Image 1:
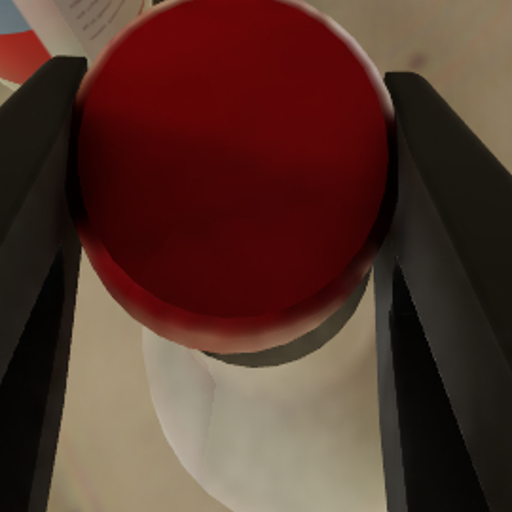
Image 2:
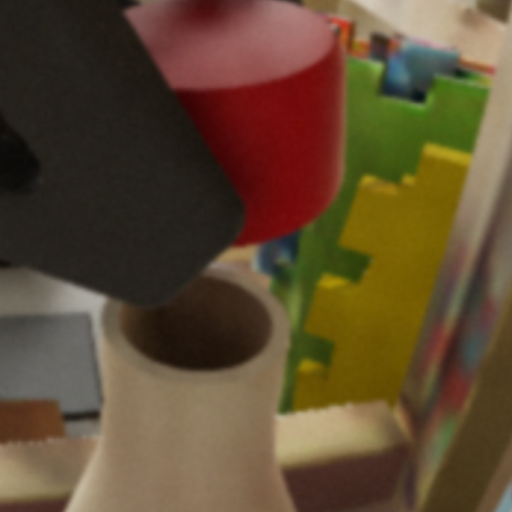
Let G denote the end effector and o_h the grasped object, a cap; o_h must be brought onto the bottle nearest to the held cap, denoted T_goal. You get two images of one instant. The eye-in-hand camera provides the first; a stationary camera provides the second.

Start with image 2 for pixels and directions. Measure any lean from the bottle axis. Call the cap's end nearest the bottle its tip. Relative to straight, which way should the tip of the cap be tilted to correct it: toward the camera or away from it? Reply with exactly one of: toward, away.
toward
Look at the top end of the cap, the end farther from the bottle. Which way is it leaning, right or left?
Left
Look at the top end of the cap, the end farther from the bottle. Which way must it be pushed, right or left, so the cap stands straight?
Right
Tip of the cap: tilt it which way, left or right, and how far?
7.4° to the left
